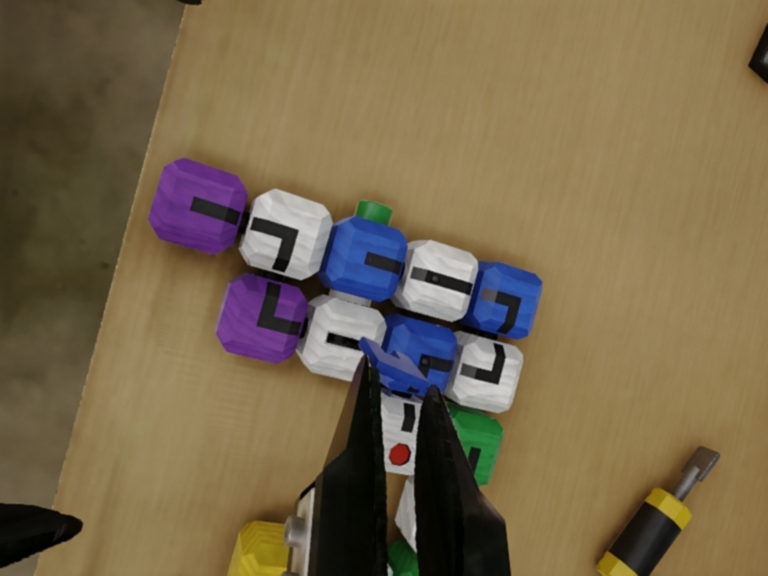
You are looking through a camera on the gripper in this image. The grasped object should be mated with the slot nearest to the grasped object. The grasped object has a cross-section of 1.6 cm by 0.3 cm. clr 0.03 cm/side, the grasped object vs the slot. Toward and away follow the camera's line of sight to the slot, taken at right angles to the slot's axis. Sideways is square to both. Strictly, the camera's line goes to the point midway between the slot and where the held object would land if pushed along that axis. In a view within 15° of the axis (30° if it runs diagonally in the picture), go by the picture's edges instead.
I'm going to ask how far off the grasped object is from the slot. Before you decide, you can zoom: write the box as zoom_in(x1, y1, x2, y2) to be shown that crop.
zoom_in(280, 250, 450, 420)
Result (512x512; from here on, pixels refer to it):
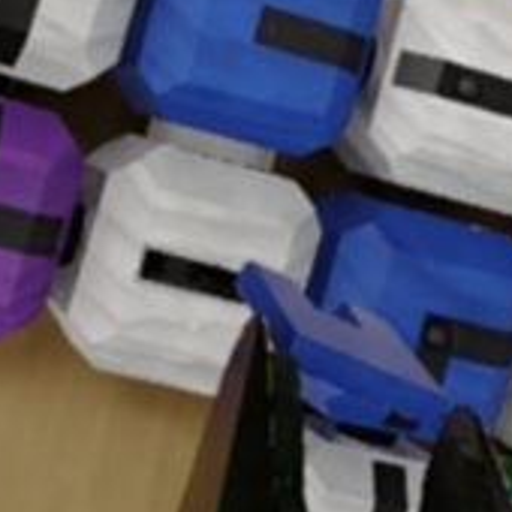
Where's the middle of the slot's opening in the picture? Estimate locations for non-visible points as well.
(207, 279)
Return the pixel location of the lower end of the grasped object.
(303, 292)
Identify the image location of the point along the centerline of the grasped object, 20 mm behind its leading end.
(361, 372)
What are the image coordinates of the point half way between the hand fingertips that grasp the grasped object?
(342, 360)
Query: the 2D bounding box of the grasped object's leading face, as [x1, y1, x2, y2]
[232, 254, 372, 330]
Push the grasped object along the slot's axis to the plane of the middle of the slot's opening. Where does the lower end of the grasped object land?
(196, 236)
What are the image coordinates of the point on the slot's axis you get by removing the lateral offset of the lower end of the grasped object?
(317, 346)
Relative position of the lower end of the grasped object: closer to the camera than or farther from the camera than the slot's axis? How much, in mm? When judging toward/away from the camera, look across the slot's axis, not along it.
closer, 4.0 mm
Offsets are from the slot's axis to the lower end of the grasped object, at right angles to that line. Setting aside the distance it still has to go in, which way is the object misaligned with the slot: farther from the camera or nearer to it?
Nearer
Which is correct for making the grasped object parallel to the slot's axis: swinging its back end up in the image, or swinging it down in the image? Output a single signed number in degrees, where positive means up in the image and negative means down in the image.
+11
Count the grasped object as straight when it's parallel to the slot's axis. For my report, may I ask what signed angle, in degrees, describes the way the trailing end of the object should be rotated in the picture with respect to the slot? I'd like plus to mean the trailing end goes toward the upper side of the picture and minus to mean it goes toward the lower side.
+11°
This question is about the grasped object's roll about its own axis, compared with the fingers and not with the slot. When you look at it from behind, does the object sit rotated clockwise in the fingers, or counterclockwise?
clockwise
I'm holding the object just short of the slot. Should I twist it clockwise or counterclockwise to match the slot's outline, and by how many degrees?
Counterclockwise, 9 degrees.
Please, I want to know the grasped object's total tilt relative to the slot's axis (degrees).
11°
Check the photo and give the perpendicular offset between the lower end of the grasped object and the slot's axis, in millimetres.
5.6 mm
